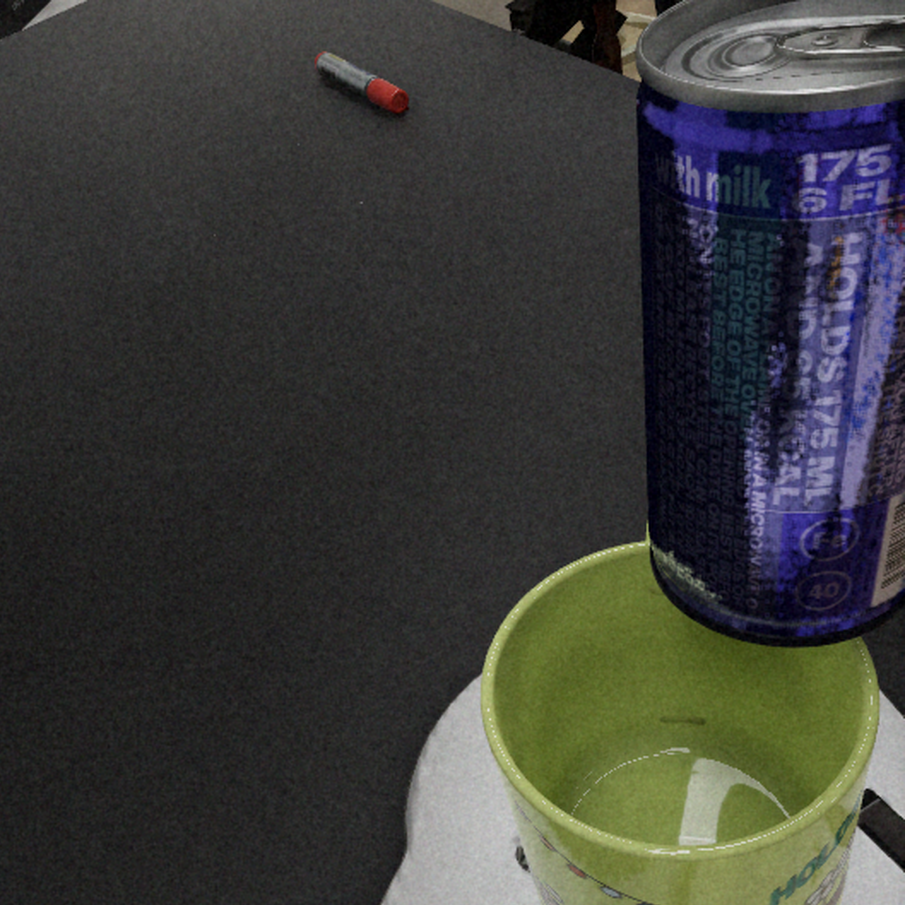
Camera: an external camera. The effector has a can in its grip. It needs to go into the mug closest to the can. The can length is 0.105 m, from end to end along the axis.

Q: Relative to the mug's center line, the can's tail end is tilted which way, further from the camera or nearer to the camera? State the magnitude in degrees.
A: Further, 5°
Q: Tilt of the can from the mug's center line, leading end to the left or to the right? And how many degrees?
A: Left, 2°
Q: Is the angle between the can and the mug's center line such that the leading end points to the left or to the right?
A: Left
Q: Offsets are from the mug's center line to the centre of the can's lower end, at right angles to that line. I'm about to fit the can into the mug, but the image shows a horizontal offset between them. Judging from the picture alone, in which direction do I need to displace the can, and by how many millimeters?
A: Left, 22.9 mm.
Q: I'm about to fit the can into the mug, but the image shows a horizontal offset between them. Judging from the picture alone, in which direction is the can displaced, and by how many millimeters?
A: Right, 22.9 mm.
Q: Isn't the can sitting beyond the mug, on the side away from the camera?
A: Yes
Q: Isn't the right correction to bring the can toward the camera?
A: Yes
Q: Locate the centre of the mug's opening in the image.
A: (668, 678)
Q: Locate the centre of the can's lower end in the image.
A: (779, 554)
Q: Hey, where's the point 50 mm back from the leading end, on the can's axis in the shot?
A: (797, 348)
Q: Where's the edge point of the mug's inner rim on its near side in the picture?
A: (663, 844)
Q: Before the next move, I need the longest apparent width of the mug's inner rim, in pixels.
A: 371 px
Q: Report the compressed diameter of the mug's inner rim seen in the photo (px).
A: 297 px
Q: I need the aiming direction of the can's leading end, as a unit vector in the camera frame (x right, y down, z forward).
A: [0.21, 0.73, 0.66]
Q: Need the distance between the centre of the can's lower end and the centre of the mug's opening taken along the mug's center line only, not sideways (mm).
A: 27.5 mm
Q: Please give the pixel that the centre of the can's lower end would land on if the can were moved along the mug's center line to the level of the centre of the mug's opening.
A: (775, 634)
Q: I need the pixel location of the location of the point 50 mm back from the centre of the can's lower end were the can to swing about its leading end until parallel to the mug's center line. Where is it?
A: (789, 363)
